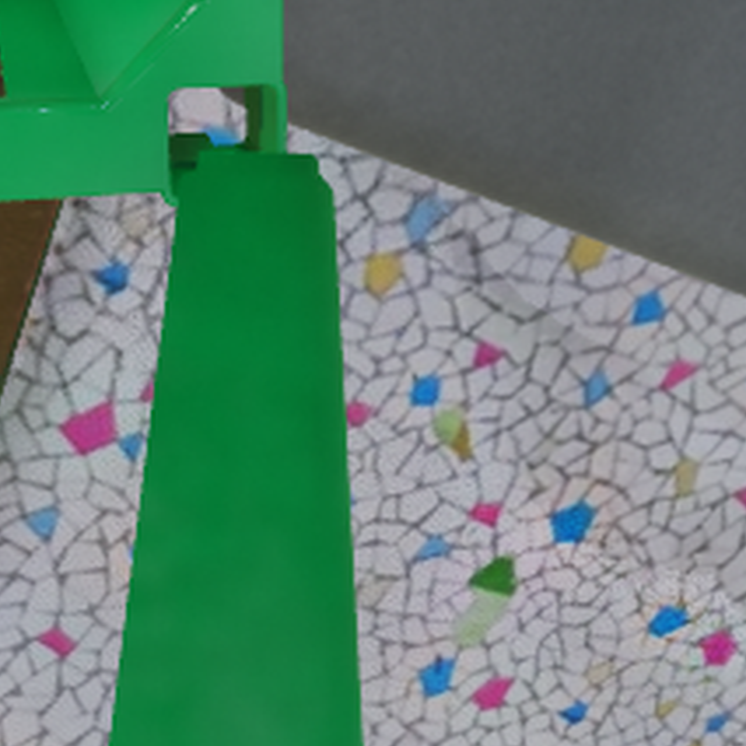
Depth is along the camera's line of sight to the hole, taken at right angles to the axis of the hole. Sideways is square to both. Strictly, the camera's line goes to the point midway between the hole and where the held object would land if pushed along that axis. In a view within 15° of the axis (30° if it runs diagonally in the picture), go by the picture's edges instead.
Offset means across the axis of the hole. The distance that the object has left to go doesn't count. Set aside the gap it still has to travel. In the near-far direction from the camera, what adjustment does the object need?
Move it nearer the camera.
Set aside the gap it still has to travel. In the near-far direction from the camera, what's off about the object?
It's too far from the camera.
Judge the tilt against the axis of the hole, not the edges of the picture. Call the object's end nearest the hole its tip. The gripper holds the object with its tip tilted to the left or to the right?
The tip is tilted to the right.
